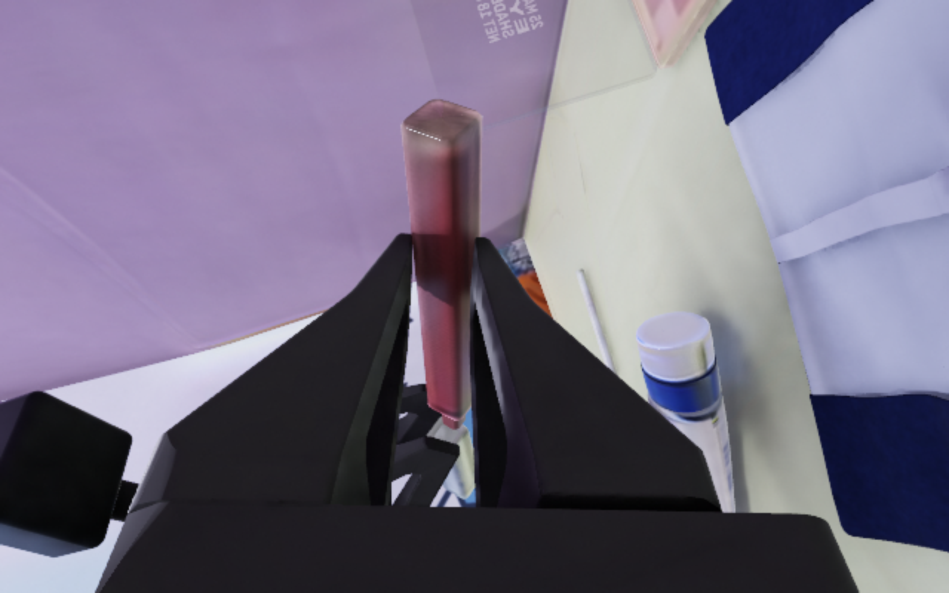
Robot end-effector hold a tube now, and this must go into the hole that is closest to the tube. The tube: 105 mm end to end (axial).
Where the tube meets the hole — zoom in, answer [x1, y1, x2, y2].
[360, 340, 510, 490]
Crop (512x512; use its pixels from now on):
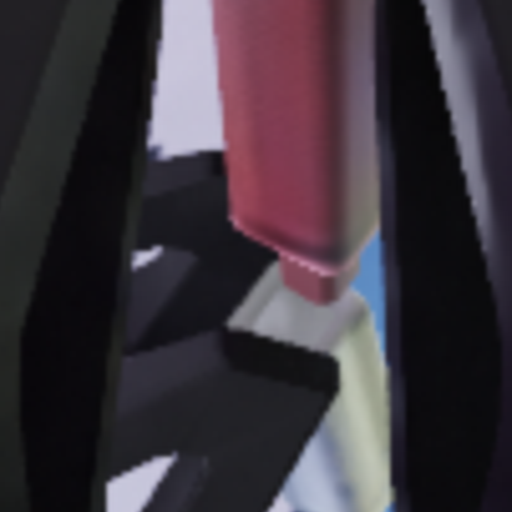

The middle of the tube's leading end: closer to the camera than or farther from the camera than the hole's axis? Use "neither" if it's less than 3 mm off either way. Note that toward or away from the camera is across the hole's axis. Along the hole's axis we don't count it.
closer

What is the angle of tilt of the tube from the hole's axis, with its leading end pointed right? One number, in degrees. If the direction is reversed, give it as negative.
-7

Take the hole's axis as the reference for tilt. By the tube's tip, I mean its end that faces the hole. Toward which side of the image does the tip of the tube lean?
Left

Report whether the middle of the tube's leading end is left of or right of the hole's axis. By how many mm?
3.9 mm right

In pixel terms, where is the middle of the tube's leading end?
(320,271)

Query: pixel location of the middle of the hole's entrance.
(294,321)

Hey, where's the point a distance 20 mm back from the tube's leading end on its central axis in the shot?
(314,149)

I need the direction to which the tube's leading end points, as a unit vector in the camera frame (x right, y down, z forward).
[0.00, 0.68, 0.73]

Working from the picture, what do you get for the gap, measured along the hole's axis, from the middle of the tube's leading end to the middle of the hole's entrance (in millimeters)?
17.3

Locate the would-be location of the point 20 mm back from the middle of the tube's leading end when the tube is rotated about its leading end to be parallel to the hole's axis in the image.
(286,160)

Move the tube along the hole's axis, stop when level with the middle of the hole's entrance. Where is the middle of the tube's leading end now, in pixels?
(345,353)

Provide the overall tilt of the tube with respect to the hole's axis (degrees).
7
